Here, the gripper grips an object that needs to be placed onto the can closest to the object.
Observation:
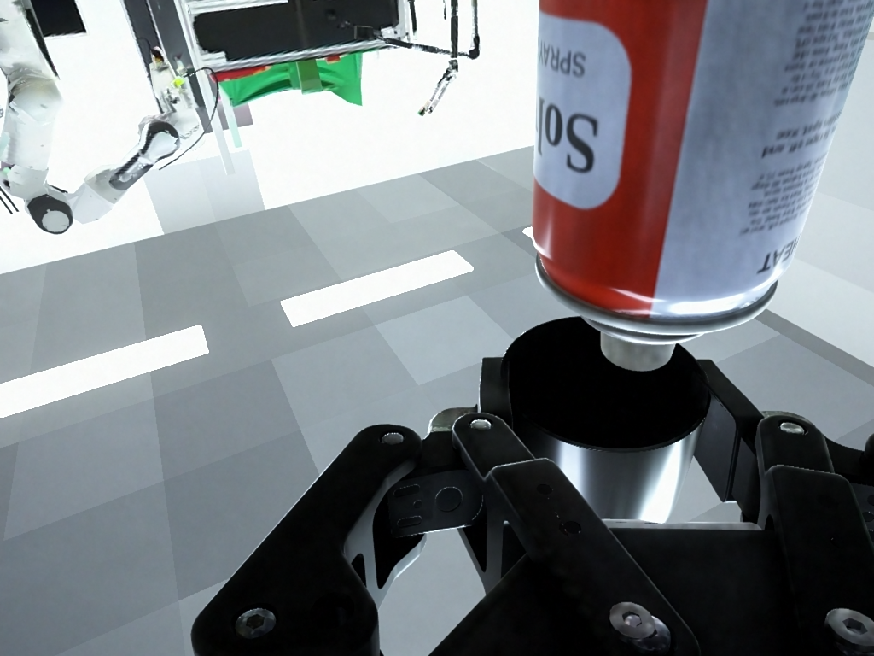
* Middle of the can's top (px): [635, 351]
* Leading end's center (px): [601, 373]
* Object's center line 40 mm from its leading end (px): [586, 474]
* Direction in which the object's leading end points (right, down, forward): [-0.05, -0.80, -0.59]
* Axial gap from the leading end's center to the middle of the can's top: 8.8 mm
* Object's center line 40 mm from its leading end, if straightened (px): [588, 475]
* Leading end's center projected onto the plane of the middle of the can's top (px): [605, 347]
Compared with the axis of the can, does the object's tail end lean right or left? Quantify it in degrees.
Left, 1°
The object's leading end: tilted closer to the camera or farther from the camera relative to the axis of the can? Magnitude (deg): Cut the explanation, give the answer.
0°
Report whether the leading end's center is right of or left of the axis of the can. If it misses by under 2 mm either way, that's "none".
Left
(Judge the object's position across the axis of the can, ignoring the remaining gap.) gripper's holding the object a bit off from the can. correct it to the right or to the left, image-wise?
to the right
